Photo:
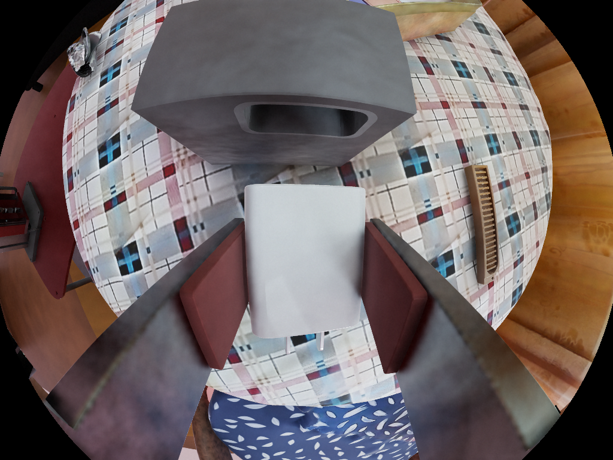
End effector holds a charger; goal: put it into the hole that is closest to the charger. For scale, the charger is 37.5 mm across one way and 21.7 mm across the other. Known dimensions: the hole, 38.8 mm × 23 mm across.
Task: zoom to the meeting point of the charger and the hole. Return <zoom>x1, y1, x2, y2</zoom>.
<zoom>130, 70, 490, 430</zoom>
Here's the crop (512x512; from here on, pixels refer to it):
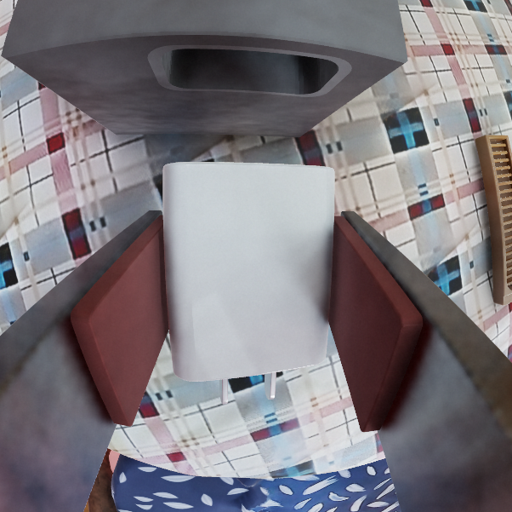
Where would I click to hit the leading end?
(247, 167)
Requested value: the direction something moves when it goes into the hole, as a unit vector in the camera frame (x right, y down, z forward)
[0.02, -1.00, -0.08]
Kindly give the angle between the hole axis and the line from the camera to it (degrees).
66°
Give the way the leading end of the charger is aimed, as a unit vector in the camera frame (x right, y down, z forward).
[0.00, -1.00, -0.09]
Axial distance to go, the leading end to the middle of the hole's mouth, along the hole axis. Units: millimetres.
22.1 mm
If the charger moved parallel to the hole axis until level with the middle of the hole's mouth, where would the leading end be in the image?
(248, 77)
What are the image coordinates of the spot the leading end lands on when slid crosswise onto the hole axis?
(246, 166)
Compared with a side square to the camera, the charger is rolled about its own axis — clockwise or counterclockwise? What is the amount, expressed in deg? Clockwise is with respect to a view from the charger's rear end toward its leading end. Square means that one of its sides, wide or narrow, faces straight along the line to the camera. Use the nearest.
Clockwise, 14°
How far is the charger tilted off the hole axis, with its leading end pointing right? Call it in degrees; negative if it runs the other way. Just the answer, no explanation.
-1
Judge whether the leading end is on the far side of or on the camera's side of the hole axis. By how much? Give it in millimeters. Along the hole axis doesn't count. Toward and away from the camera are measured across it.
Far side, 2.5 mm
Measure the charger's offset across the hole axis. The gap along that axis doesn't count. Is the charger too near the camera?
No
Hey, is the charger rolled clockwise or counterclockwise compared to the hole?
Clockwise
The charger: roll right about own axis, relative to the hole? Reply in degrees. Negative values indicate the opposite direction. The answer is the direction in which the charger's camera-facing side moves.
7
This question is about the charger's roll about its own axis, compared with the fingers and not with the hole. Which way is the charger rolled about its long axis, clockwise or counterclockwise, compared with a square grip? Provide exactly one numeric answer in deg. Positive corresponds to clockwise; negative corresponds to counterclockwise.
16
